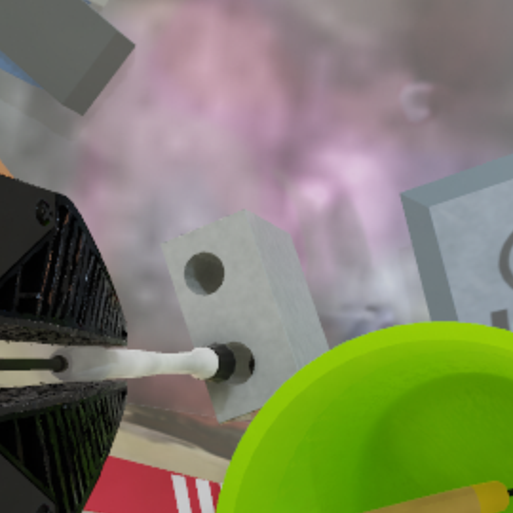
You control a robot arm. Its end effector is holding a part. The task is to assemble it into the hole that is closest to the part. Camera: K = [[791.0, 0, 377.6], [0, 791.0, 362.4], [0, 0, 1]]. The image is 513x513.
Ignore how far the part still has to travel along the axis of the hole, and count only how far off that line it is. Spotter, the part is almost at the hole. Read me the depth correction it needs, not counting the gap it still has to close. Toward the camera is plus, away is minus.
+4 mm
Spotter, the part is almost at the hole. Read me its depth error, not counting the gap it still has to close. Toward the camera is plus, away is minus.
-4 mm
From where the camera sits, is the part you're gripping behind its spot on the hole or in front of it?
Behind
